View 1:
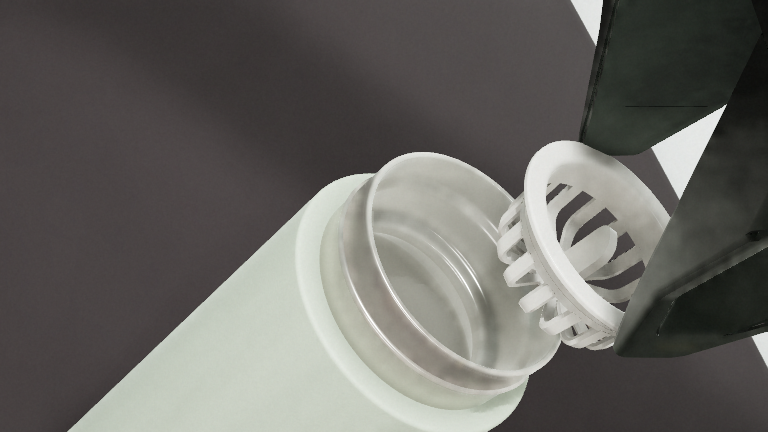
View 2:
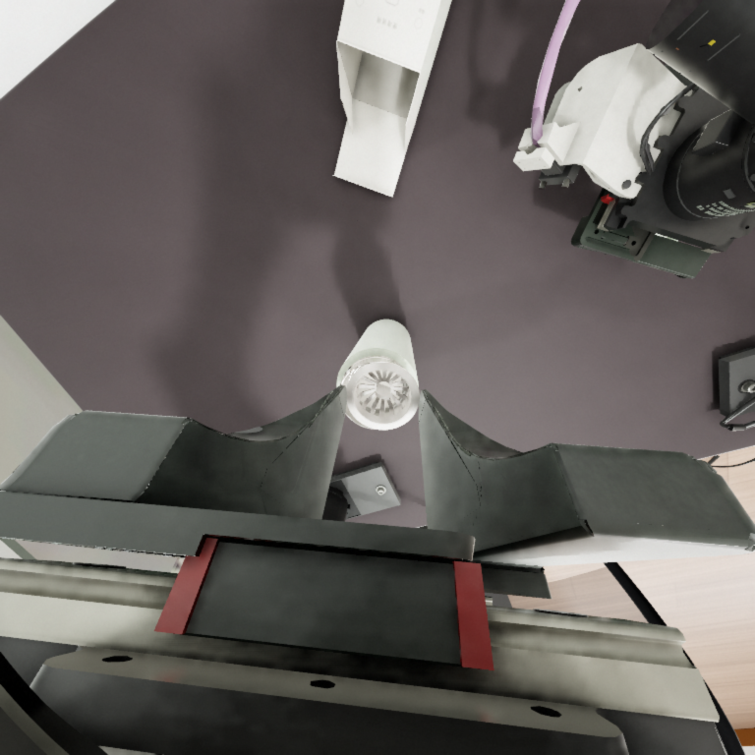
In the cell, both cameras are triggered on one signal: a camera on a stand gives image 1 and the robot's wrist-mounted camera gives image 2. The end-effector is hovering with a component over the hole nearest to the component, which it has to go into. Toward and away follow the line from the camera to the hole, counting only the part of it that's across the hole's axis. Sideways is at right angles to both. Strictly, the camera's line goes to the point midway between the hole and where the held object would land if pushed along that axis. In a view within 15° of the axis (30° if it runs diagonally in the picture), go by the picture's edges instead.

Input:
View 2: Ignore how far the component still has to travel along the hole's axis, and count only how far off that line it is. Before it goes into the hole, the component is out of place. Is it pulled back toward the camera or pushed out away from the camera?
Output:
Pulled back
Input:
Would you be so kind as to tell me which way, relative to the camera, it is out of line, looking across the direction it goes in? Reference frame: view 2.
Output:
Toward the camera
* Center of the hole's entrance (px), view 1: (471, 258)
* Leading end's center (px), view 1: (553, 279)
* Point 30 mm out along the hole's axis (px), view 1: (576, 178)
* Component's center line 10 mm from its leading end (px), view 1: (589, 254)
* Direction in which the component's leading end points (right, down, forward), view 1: [-0.58, 0.50, 0.64]
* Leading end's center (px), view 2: (383, 386)
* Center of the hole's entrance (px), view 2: (375, 397)
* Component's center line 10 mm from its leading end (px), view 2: (383, 392)
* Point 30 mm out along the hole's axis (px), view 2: (370, 419)
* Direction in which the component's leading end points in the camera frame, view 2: [0.08, -0.35, 0.93]
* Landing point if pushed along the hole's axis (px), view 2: (384, 381)
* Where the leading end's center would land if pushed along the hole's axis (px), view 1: (521, 301)
